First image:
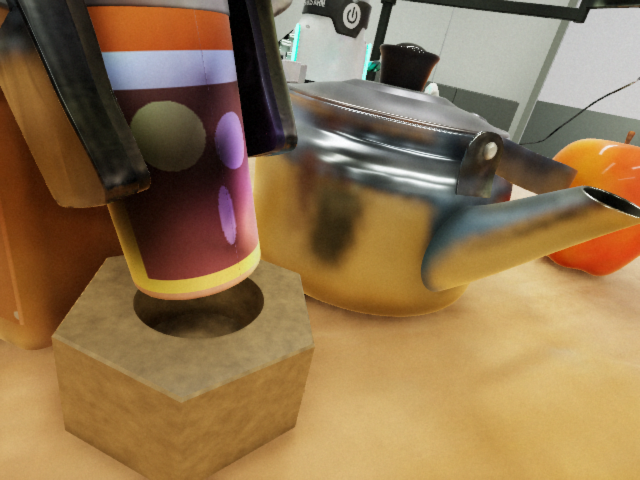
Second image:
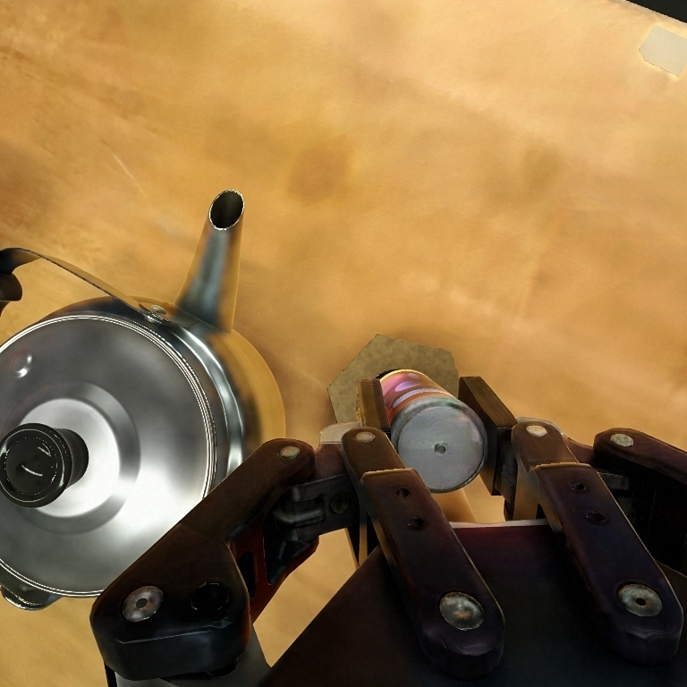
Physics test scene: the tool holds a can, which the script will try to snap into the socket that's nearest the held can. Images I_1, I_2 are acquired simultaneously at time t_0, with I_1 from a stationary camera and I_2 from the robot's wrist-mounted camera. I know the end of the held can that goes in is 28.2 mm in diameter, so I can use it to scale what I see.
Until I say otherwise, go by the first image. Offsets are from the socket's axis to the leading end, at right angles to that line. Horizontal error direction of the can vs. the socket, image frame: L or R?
L

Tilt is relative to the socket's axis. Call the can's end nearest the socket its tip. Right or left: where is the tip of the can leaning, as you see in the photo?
right

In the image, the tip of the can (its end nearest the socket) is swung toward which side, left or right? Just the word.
right

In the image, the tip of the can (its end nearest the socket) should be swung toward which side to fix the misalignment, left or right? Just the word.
left

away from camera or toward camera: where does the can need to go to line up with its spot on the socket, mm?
away from camera, 2.8 mm
